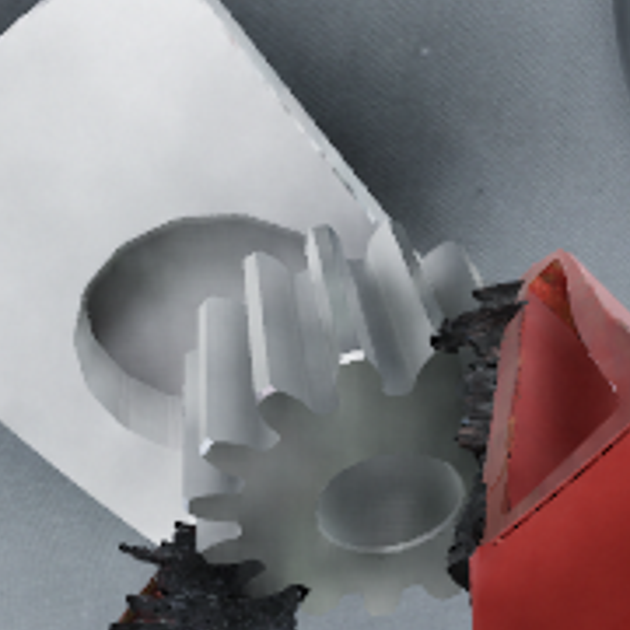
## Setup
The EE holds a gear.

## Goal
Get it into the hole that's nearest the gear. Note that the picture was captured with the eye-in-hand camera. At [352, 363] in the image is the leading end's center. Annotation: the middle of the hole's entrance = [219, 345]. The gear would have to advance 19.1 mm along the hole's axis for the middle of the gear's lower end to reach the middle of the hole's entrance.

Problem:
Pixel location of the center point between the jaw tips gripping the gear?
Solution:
[407, 439]
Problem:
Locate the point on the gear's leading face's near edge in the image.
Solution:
[325, 222]
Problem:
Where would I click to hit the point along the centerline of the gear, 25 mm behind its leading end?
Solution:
[389, 505]
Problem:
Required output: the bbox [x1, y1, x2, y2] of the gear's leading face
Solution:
[186, 218, 511, 476]
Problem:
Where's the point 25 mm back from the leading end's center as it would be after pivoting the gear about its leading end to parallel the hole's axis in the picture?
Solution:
[404, 493]
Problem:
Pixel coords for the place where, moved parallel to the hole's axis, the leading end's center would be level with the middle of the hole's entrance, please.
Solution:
[324, 291]
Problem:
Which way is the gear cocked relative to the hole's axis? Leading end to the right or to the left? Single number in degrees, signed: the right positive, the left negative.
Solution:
4
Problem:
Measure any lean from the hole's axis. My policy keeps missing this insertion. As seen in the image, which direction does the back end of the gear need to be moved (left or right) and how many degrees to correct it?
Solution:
Right, 4 degrees
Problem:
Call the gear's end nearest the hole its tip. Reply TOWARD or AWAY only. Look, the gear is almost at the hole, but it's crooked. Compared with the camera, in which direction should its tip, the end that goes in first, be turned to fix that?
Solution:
AWAY
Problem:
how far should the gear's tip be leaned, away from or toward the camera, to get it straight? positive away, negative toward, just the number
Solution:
+3°
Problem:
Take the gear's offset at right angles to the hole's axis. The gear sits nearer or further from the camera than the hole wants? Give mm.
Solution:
Nearer, 5.1 mm.
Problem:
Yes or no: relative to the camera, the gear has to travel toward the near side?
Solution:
No
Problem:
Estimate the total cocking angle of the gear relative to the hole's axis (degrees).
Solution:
5°
